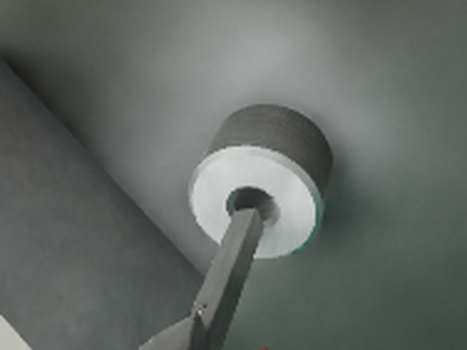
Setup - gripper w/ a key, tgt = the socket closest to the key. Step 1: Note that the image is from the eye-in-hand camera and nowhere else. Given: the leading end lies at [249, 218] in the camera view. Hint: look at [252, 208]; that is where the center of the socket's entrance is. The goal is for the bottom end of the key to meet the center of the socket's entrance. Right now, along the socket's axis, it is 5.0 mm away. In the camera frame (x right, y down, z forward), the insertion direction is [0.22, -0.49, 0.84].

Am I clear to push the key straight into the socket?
Yes. It's lined up and straight, so slide it straight in.
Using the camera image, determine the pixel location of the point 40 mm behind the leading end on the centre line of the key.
[212, 313]
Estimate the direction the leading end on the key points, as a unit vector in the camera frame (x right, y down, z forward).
[0.23, -0.48, 0.85]
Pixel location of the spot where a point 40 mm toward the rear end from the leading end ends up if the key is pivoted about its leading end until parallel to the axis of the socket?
[213, 314]
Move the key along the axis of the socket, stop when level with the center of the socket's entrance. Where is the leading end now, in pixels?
[253, 209]
